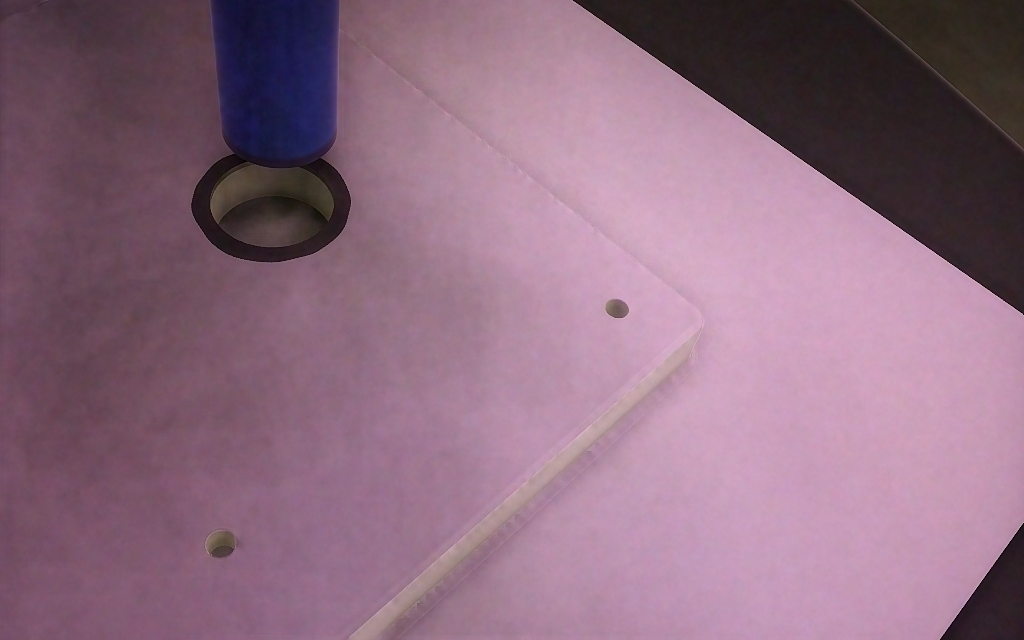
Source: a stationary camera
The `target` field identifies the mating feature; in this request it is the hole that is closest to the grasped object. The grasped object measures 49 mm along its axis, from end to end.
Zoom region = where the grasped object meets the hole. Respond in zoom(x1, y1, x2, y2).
zoom(60, 0, 450, 390)
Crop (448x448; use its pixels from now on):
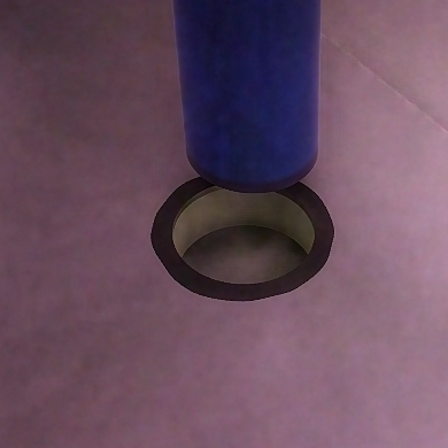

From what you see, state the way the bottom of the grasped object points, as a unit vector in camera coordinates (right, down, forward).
[-0.14, 0.60, 0.79]

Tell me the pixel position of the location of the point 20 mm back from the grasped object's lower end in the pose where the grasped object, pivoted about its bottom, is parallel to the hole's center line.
(248, 17)

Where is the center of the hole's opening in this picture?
(244, 231)

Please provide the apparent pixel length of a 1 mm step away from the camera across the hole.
6.0

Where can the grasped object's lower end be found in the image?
(252, 149)

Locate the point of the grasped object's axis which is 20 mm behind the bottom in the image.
(247, 17)

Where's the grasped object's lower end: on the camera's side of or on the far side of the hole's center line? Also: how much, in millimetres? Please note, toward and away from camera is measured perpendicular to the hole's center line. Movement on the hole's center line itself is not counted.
far side, 8.8 mm

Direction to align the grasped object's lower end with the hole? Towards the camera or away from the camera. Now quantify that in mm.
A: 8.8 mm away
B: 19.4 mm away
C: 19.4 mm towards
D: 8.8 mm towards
D

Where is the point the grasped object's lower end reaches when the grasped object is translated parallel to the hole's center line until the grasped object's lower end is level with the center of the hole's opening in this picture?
(253, 180)

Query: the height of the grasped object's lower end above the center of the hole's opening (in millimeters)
5.2 mm

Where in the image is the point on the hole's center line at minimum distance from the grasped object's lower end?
(242, 201)

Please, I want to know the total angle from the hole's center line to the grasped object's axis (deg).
0.2°
